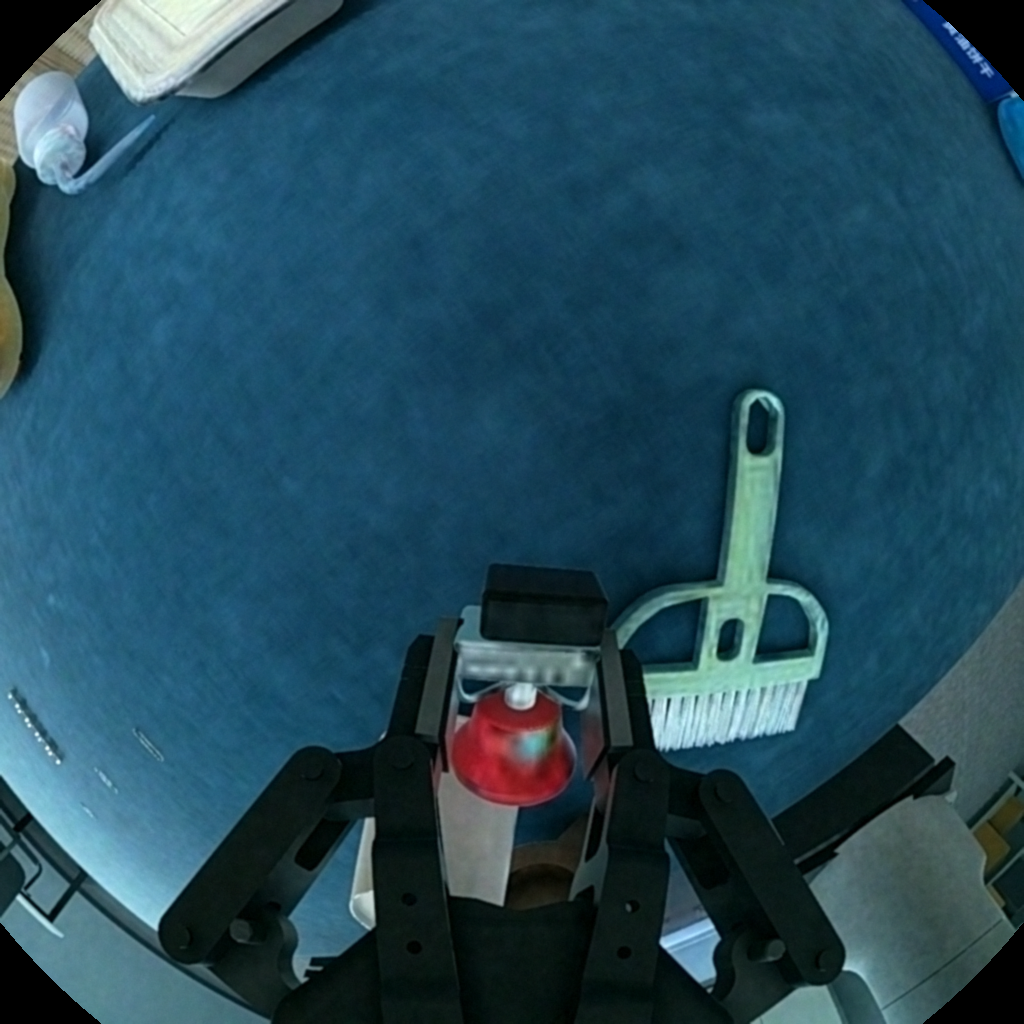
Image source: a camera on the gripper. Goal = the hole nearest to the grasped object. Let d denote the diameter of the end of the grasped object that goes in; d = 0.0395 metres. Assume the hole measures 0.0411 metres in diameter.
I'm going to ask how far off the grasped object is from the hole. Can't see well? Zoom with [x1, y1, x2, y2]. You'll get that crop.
[290, 500, 800, 1010]
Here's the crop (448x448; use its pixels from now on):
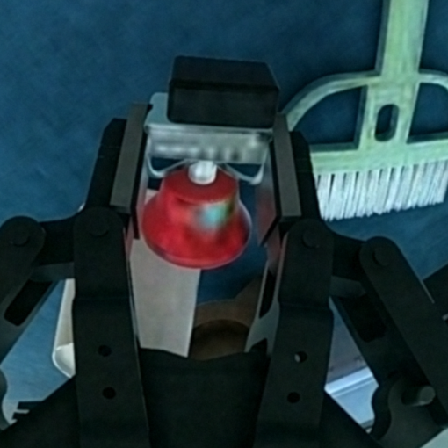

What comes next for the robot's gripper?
Tilt the grasped object's back end 16.2 deg left and 5.2 deg to the far side, pivoting on its leading end. Move the grasped object 0.8 cm left and 0.2 cm to the far side. Then guide it straight in.
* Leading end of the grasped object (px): (194, 231)
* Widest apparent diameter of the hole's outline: 81 px
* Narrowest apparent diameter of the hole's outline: 63 px
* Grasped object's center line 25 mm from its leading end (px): (201, 179)
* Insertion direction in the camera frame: [0.21, 0.96, 0.21]
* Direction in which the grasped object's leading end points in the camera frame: [-0.09, 0.97, 0.23]
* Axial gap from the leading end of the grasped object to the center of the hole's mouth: 9.4 cm
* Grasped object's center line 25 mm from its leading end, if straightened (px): (178, 179)
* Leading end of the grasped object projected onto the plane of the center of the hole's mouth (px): (234, 348)
